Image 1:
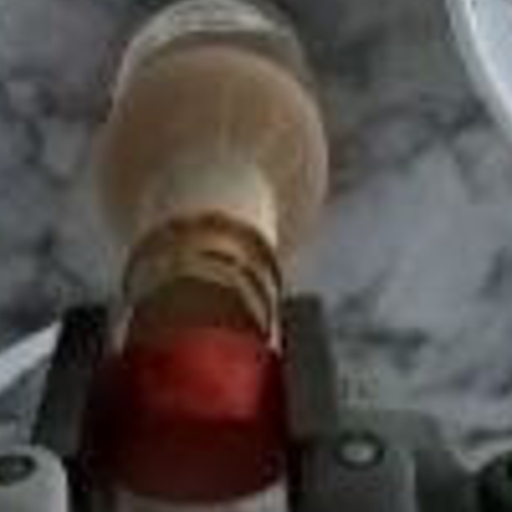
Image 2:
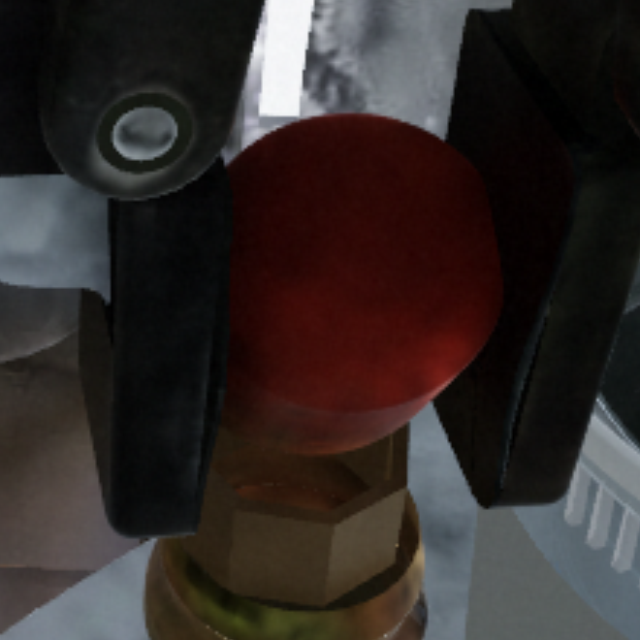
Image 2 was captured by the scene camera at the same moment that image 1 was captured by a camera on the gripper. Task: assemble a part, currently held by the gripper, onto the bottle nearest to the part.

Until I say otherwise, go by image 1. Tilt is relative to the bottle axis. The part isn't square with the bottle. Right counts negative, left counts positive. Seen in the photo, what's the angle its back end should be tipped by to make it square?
2°
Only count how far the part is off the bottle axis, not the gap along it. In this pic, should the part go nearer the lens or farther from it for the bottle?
Farther
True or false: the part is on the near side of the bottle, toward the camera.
True
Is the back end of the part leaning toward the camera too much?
No
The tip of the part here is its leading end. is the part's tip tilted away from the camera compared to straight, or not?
no
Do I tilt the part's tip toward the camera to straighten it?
No.
